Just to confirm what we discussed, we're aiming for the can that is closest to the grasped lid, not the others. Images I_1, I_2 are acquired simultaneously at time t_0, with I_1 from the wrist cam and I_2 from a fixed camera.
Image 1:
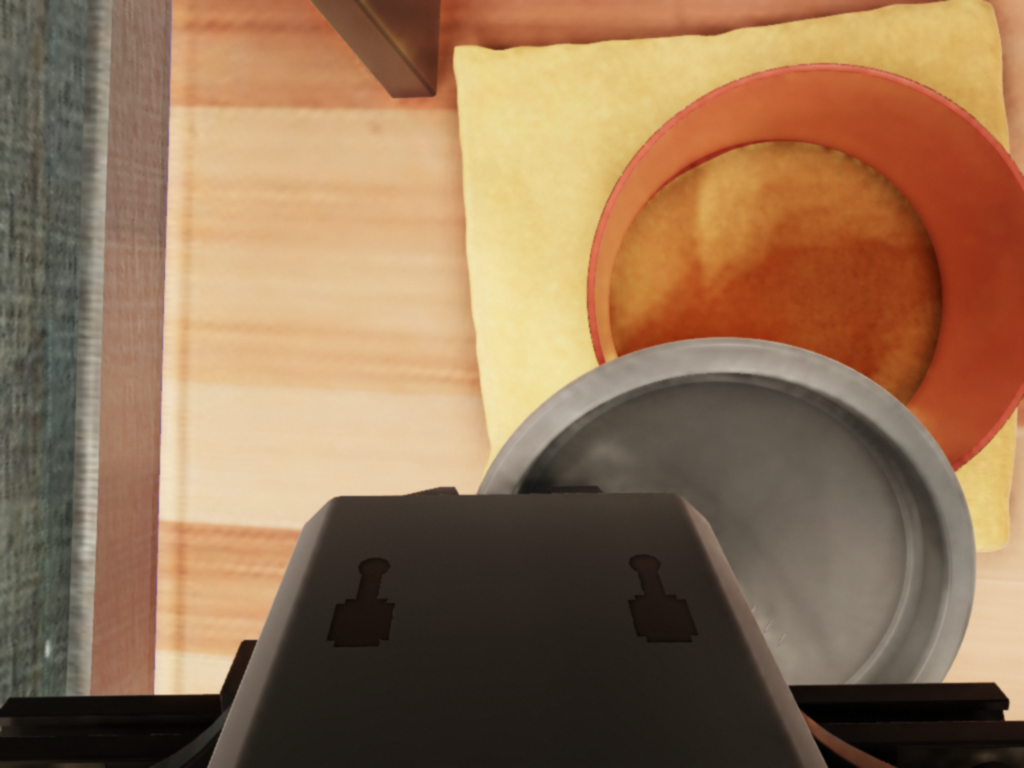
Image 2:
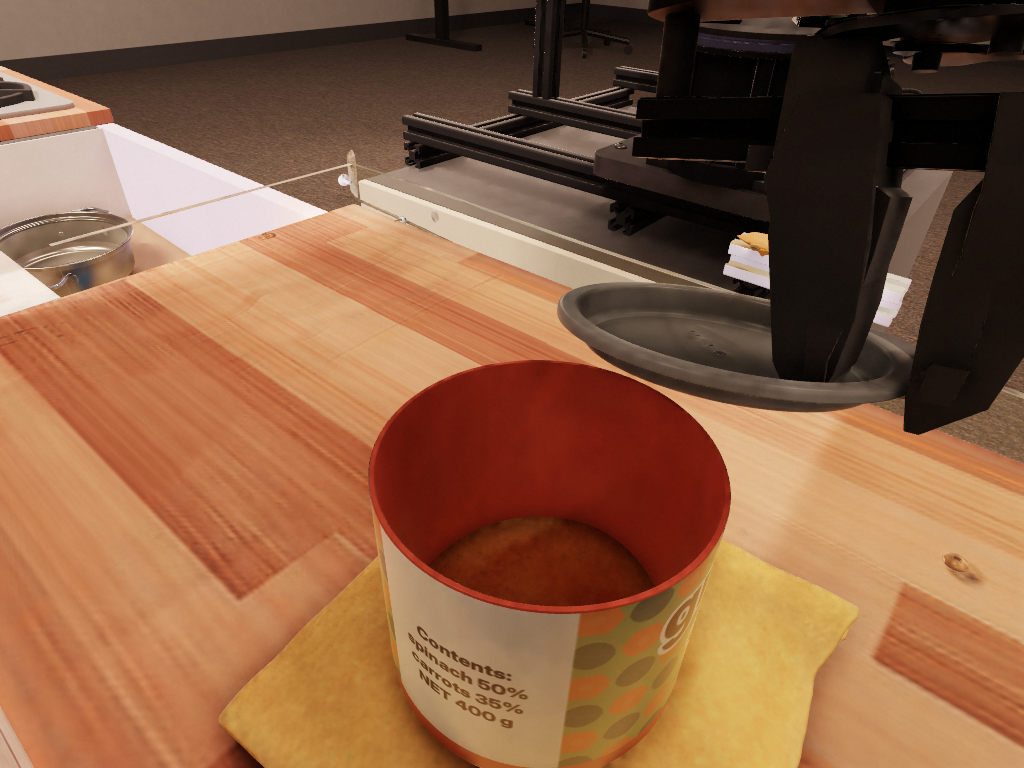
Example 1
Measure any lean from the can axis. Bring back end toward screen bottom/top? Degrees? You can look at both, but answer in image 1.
Toward screen top, 14°
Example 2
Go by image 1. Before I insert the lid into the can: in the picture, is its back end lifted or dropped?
Dropped
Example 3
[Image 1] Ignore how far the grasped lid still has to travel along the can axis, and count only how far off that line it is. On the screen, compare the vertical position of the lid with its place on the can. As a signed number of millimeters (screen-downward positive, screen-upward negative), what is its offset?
+37.2 mm
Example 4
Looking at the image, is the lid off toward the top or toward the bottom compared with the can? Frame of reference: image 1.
It's off toward the bottom of the image.
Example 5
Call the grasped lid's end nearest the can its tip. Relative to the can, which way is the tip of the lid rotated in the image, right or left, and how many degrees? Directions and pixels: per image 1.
Left, 4 degrees
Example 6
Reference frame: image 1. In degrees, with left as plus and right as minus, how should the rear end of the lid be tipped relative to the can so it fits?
+4°
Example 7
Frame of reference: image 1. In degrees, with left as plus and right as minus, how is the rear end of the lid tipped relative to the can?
-4°
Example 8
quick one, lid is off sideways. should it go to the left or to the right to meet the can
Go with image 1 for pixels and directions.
to the right
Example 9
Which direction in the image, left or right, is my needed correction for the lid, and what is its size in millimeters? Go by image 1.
Right, 14.6 mm
